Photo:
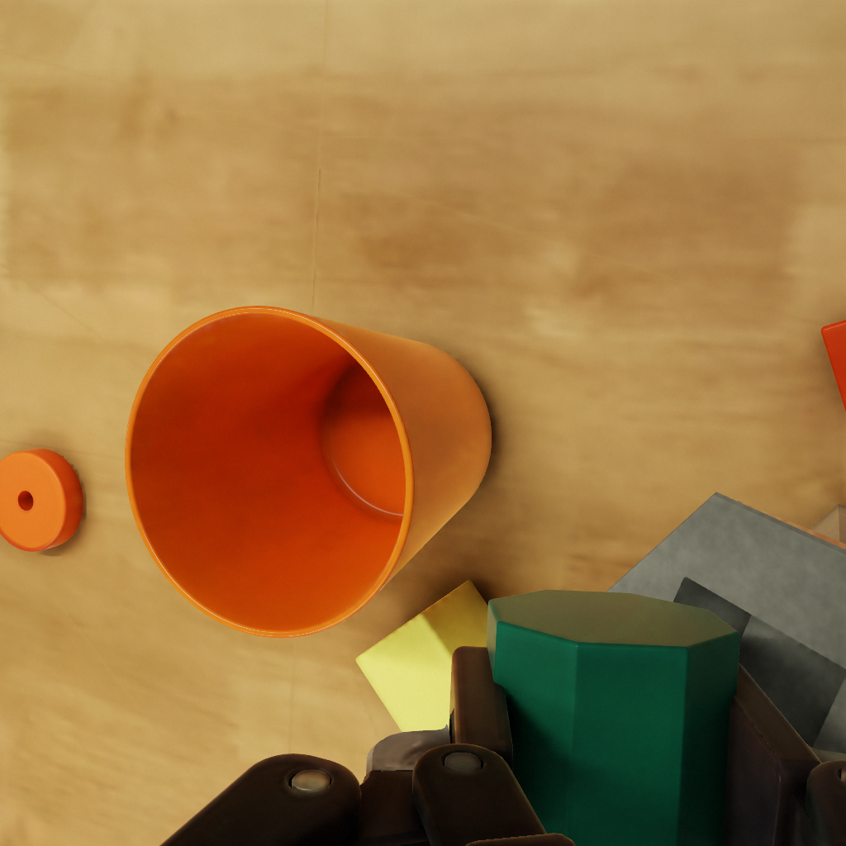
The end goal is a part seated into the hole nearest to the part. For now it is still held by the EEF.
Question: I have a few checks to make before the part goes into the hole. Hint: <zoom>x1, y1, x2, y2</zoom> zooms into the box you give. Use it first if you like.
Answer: <zoom>300, 336, 810, 846</zoom>
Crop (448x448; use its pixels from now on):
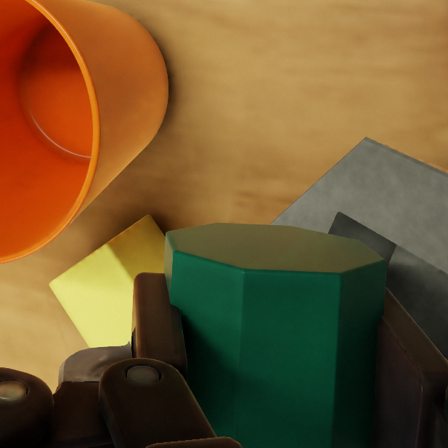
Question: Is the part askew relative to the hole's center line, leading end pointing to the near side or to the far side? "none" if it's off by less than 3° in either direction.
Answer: far side
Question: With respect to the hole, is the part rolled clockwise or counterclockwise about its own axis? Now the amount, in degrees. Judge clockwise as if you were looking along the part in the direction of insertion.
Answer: 14° counterclockwise
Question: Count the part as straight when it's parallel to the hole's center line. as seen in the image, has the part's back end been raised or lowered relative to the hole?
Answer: it's been lowered.
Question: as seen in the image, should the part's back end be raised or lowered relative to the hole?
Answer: it should be raised.
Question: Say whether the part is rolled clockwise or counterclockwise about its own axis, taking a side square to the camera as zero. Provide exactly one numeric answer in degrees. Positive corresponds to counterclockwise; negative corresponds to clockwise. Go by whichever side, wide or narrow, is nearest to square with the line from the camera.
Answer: -31
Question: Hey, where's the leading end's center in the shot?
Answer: [319, 327]
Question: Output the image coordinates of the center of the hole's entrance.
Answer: [362, 336]
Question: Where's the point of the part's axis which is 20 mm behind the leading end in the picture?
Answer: [260, 349]
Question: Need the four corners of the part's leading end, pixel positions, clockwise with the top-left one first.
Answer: [284, 223], [368, 241], [357, 439], [275, 406]
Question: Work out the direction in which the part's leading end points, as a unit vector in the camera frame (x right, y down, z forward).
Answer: [0.71, 0.01, 0.70]
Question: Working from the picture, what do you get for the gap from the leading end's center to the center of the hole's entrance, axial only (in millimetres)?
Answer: 12.7
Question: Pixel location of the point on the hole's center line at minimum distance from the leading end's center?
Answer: [319, 326]
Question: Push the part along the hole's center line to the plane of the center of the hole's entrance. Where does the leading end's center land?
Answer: [362, 337]
